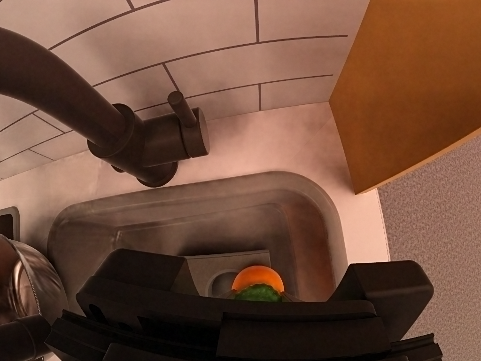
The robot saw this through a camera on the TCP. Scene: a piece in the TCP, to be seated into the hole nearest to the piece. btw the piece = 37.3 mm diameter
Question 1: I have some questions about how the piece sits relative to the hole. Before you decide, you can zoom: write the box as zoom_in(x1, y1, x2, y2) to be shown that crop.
zoom_in(190, 201, 350, 361)
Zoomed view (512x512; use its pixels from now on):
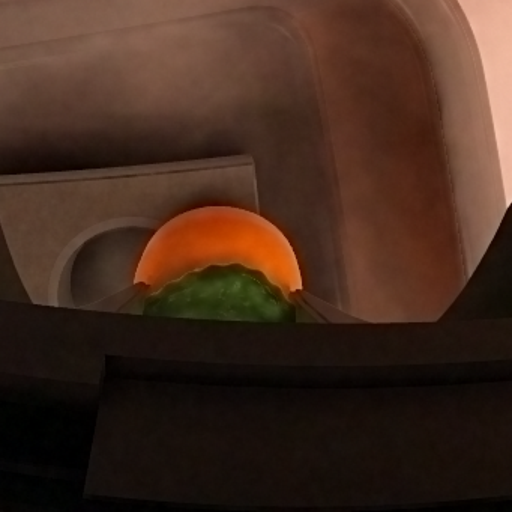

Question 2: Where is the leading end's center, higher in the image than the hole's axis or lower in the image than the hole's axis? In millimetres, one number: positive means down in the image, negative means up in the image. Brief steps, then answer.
Leading end at [218, 279], hole at [133, 301]
Gap along the axis ≈ 7.0 mm
Pushed straight in, it lands at [219, 273]
Its miss has a component of 29.1 px up in the image
Scale that way ≈ 3.91 px/mm
Offset = 29.1 / 3.91 = 7.4 mm
=> -7.4

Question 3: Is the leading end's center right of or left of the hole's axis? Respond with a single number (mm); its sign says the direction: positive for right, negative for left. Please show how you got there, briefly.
Leading end at [218, 279], hole at [133, 301]
Gap along the axis ≈ 7.0 mm
Pushed straight in, it lands at [219, 273]
Its miss has a component of 85.6 px right
Scale that way ≈ 4.13 px/mm
Offset = 85.6 / 4.13 = 20.7 mm
=> 20.7

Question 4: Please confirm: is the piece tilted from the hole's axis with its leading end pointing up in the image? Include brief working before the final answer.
Leading end at [218, 279]
20 mm back along its center line: [216, 308]
If it were straight, that would be at [217, 298]
The difference has a component of 9.5 px down in the image
At about 4.52 px/mm, that's 9.5 / 4.52 = 2.1 mm
Its tail end leans asin(2.1 / 20) = 6° that way, so its leading end points up in the image
=> yes
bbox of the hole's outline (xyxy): [57, 226, 211, 373]
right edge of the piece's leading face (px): [298, 278]
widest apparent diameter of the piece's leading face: 158 px
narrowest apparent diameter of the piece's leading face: 144 px
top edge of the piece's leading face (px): [218, 203]
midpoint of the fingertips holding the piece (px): [214, 302]
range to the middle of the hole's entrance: 20.0 cm
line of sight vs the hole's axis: 15 degrees
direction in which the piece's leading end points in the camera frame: [0.09, 0.12, 0.99]
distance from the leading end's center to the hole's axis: 22.0 mm
